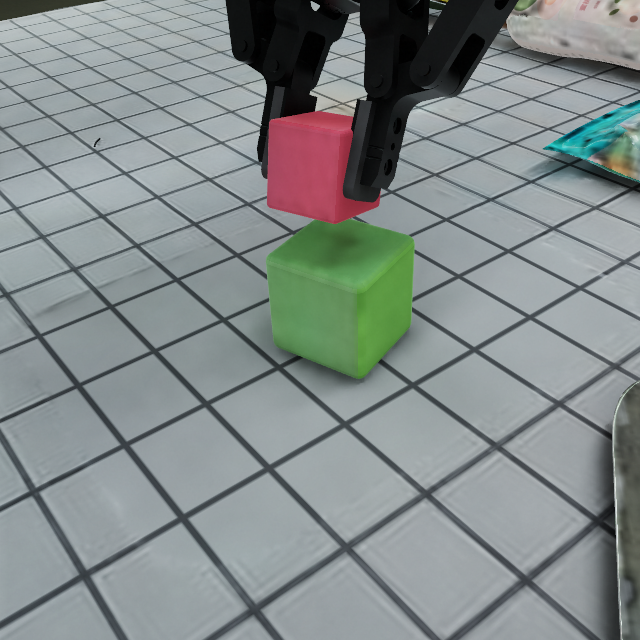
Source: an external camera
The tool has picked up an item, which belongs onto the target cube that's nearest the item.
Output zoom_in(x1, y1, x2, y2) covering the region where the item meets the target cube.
zoom_in(140, 40, 430, 330)
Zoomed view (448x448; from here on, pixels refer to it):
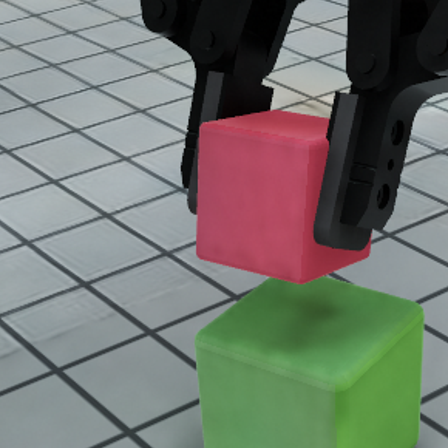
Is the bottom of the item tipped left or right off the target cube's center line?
Left
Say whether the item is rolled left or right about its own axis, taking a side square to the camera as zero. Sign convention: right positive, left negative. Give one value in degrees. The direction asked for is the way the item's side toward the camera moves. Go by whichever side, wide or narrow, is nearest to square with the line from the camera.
-32
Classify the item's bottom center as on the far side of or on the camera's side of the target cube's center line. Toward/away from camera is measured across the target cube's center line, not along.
Far side
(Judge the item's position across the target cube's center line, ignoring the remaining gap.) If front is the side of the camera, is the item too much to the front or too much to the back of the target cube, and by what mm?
Too much to the back, 2.8 mm.
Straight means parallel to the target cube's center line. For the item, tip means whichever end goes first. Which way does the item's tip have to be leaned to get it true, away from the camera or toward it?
Away
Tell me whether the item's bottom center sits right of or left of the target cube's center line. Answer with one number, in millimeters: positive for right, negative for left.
-6.8
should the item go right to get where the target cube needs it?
yes
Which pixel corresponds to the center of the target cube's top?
[310, 316]
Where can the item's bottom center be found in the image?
[283, 259]
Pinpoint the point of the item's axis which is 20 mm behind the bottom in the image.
[288, 186]
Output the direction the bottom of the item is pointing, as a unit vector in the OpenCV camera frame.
[-0.06, 0.91, 0.42]
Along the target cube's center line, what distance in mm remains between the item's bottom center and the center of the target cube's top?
16.8 mm
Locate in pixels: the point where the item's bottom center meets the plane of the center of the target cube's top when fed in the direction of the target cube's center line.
[286, 311]
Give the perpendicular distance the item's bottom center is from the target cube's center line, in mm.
7.4
